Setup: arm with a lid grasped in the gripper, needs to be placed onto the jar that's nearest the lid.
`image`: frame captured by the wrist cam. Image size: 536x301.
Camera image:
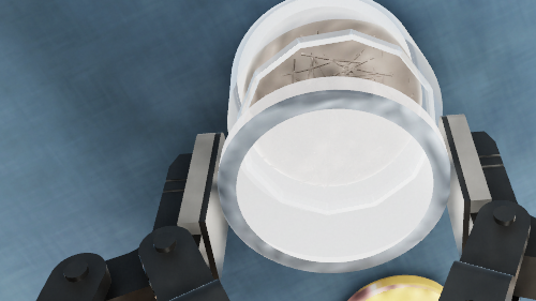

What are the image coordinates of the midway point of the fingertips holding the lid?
(333, 152)
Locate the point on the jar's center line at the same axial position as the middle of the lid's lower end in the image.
(342, 140)
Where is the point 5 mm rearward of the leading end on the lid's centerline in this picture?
(335, 186)
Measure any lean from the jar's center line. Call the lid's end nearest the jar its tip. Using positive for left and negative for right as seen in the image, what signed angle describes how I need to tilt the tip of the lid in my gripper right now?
6.0°
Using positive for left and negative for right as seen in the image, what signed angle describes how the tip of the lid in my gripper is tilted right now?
-6.0°
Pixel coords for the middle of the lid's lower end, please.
(334, 174)
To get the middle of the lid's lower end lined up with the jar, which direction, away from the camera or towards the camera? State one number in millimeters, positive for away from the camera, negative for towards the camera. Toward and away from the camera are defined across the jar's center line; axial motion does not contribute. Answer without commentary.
-9.6
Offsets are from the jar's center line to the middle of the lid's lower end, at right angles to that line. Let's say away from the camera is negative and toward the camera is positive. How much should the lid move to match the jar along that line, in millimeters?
+9.6 mm
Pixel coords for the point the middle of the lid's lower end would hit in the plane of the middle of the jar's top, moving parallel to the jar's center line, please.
(332, 162)
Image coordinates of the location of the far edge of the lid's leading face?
(356, 254)
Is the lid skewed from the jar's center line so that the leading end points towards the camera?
Yes
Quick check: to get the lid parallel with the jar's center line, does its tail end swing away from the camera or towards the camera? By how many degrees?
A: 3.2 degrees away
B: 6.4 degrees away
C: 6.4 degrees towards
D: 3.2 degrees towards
C
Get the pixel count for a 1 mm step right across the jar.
3.7
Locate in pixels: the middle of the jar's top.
(339, 129)
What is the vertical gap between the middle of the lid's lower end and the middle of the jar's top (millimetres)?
6.3
